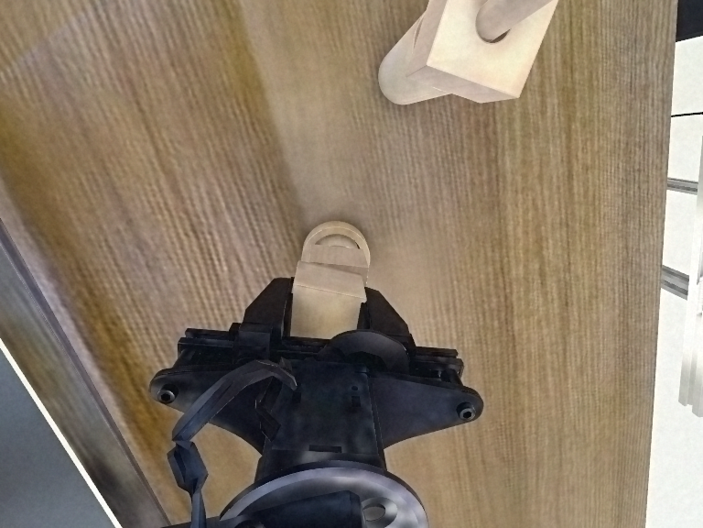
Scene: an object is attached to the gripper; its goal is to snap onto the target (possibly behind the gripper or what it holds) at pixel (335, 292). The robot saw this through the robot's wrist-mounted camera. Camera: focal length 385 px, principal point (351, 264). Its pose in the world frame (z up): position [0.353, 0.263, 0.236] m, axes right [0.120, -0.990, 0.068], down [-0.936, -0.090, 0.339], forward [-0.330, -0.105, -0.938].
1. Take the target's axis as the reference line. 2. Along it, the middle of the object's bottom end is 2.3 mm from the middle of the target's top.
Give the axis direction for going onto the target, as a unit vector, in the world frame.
[0.00, 0.00, -1.00]
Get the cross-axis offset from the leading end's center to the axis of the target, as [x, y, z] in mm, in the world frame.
[0.5, -6.0, 0.0]
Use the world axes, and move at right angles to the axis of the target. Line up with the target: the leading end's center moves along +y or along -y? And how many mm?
-y, 6.0 mm
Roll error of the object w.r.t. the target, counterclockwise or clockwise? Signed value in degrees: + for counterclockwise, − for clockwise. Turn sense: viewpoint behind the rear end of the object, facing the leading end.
-7
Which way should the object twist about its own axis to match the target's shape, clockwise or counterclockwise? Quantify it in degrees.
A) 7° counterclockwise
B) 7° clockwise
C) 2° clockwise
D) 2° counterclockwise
A
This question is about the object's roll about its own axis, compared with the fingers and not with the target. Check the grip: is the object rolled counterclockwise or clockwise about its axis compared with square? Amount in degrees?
Clockwise, 7°
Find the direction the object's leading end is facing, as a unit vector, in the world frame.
[0.00, -0.01, -1.00]
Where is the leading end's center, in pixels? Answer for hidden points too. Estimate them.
(323, 294)
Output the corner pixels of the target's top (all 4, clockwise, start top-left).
(308, 261), (369, 266), (361, 321), (303, 316)
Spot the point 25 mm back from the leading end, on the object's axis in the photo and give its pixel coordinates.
(323, 317)
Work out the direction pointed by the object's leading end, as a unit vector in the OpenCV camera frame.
[-0.06, -0.33, 0.94]
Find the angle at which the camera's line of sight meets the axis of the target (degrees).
24°
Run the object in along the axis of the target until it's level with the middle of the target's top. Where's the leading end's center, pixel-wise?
(323, 292)
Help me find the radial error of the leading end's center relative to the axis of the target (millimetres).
6.0 mm
